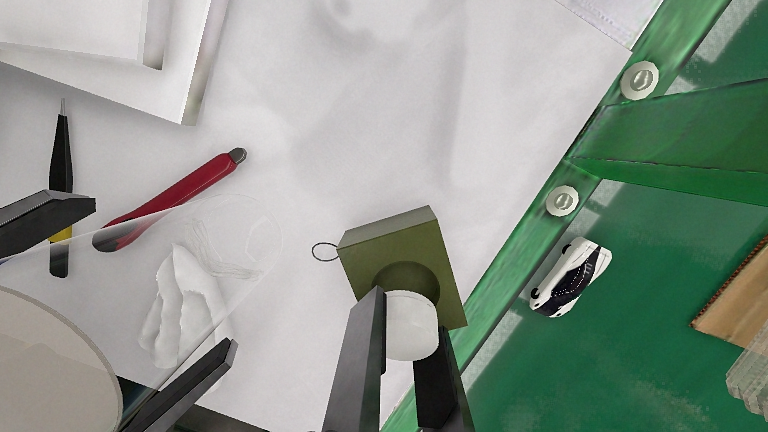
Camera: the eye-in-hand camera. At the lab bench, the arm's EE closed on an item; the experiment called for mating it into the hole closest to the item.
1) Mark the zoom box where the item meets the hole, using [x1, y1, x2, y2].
[330, 240, 460, 370]
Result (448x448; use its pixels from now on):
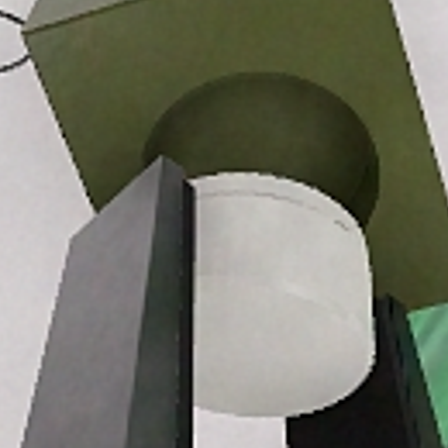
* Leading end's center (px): (249, 248)
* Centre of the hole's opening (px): (259, 181)
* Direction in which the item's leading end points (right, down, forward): [0.10, -0.57, 0.82]
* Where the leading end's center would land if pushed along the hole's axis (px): (247, 211)
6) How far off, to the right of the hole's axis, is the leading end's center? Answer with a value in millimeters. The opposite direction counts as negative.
-2.5
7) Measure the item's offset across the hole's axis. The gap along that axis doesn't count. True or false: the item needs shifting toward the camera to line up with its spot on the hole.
True
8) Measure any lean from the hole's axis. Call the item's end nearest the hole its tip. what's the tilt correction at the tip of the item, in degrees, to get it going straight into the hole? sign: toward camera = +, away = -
-18°
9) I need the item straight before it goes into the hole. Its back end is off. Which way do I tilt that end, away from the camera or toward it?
Toward the camera.
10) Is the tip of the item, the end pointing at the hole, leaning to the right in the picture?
Yes
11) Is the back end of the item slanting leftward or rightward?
It slants leftward.
